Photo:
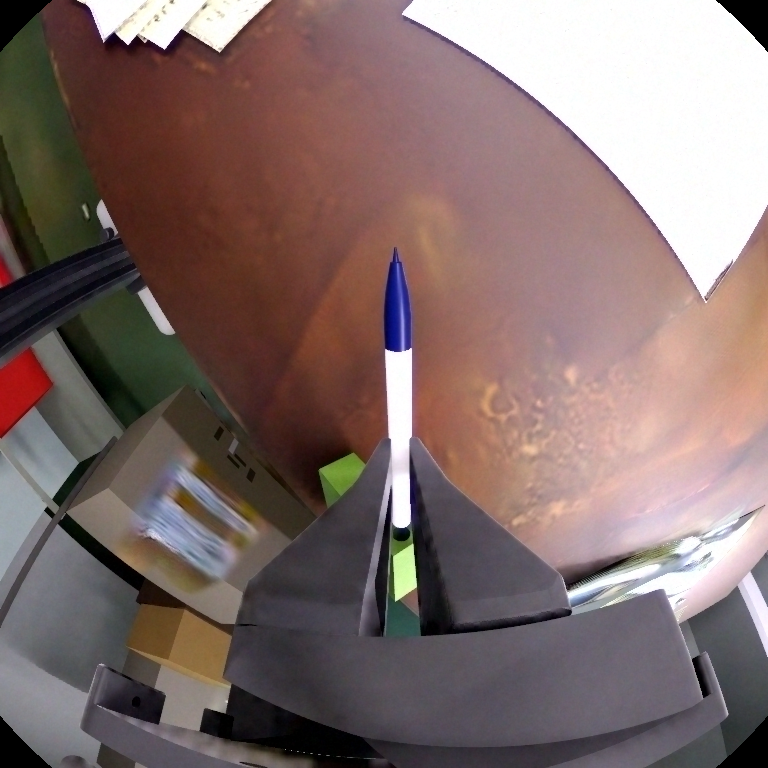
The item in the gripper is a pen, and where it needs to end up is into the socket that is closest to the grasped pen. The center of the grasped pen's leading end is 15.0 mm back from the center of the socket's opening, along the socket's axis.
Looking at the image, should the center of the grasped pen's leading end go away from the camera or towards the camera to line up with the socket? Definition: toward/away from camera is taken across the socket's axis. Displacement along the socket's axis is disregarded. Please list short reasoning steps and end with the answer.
Leading end at (401, 520), socket at (401, 533)
Gap along the axis ≈ 15.0 mm
Pushed straight in, it lands at (401, 539)
Its miss has a component of 5.5 px towards the camera
Scale that way ≈ 1.79 px/mm
Offset = 5.5 / 1.79 = 3.1 mm
=> Away

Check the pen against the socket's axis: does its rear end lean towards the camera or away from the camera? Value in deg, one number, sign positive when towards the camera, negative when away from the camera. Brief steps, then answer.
If it were straight, the pen would be seen about 36° from end-on
It's seen about 37° from end-on
Its rear end leans 37 - 36 = 1° away from the camera, so its leading end points towards the camera
=> -1

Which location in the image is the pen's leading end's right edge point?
(410, 520)

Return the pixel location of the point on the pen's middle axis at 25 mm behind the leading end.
(400, 480)

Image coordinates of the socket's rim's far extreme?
(401, 526)

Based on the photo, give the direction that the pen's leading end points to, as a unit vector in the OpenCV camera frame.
[0.04, 0.86, 0.51]

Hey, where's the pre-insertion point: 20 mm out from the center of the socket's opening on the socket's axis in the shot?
(400, 507)

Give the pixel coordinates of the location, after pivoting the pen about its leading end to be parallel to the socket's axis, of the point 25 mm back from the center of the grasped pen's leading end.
(400, 481)
